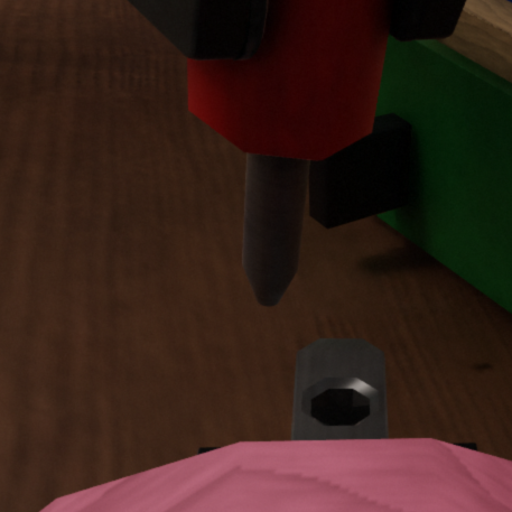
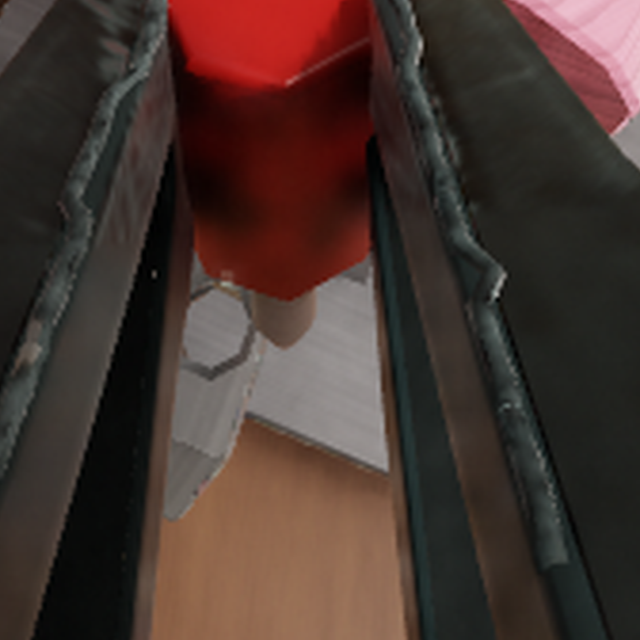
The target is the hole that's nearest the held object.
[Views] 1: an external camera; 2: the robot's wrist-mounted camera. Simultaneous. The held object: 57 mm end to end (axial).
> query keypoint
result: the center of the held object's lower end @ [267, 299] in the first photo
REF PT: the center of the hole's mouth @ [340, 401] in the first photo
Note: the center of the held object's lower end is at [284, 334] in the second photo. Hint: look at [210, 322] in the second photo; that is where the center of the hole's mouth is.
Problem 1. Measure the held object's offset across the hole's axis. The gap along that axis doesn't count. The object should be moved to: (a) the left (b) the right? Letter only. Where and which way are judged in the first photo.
b
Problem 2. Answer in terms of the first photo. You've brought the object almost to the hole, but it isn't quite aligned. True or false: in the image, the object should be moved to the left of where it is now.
False
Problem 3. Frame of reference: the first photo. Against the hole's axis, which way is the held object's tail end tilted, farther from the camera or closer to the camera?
closer
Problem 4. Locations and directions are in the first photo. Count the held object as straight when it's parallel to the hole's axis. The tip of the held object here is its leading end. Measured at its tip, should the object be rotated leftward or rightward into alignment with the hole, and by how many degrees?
Rightward, 5.1°
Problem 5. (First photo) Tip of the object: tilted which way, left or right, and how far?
5.1° to the left
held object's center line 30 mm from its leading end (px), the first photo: [284, 80]
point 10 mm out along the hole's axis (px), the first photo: [340, 336]
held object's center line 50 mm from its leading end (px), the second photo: [277, 28]
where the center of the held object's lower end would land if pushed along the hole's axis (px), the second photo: [286, 347]
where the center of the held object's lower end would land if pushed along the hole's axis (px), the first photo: [273, 404]
